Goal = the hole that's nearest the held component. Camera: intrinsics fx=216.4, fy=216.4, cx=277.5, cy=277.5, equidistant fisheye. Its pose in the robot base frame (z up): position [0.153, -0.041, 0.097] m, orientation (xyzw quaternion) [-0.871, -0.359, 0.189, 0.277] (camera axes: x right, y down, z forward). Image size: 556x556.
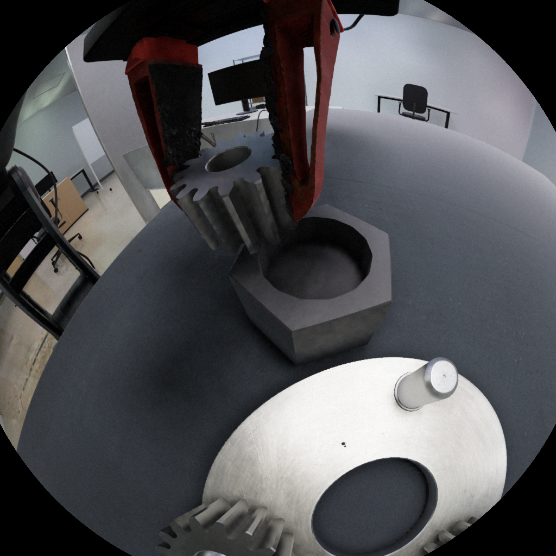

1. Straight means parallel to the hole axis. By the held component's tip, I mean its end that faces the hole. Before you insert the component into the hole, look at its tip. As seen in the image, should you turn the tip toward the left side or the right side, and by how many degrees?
The left side, 5 degrees

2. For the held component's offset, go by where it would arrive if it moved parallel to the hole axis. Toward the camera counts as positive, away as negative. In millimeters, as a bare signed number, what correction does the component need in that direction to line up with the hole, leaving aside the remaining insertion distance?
13.8

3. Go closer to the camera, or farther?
Closer.

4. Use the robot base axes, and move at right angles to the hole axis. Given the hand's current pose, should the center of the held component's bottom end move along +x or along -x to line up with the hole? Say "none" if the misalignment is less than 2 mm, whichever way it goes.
+x

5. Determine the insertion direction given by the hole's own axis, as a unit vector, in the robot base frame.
[0.00, 0.00, -1.00]

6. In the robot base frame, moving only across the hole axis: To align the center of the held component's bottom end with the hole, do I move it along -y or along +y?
+y

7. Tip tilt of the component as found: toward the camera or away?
As found, the tip is tilted 8° away from the camera.

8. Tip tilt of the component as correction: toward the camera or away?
As correction, the tip should be tilted 8° toward the camera.

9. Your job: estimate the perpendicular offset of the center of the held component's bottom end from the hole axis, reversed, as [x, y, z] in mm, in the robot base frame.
[24.7, 9.2, 0.0]
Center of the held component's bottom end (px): (250, 212)
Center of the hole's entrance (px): (315, 250)
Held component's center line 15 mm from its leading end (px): (238, 182)
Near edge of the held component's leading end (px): (252, 254)
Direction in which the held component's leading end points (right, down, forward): [0.20, 0.49, 0.85]
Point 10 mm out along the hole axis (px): (314, 230)
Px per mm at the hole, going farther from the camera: 1.9
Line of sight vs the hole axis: 45 deg
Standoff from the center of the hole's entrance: 12.6 mm
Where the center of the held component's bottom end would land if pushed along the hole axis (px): (256, 236)
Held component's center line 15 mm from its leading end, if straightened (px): (242, 178)
